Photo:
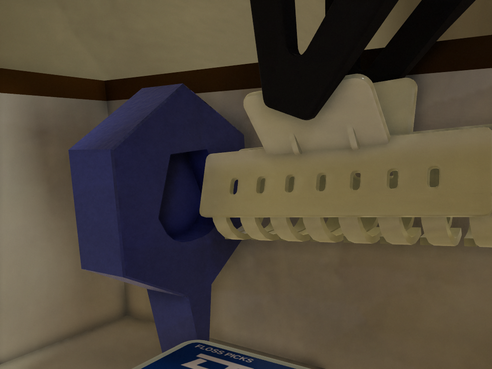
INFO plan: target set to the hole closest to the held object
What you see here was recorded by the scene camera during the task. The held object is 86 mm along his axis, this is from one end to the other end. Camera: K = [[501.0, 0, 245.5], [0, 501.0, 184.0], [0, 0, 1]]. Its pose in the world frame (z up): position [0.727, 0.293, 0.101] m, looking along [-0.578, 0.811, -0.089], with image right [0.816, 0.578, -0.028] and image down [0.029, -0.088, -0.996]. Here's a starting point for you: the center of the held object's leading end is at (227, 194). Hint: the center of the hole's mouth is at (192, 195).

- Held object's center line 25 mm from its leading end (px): (289, 191)
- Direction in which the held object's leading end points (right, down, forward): [-0.81, 0.04, 0.58]
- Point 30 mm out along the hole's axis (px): (263, 199)
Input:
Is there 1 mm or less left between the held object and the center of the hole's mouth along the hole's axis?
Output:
No
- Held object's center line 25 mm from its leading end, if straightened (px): (289, 197)
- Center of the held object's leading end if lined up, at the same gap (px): (219, 197)
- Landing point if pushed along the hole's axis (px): (200, 192)
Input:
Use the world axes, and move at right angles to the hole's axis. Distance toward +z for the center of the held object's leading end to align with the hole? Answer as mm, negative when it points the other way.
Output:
-0.6
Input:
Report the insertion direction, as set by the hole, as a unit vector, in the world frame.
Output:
[-1.00, 0.00, 0.00]
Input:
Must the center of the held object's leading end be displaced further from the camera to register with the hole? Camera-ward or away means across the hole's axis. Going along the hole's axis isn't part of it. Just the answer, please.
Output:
No
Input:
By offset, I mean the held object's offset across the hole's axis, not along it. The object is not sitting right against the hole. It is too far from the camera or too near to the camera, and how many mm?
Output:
Too far from the camera, by 4.2 mm.
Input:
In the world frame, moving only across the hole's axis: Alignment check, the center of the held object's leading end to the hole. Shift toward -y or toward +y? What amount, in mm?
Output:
4.3 mm -y
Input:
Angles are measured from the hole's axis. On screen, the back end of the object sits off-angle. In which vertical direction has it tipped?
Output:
Up
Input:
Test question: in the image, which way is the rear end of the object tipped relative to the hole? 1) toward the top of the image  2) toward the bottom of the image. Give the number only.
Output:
1
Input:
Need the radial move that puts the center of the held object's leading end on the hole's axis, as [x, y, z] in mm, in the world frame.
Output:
[0.0, -4.3, -0.6]
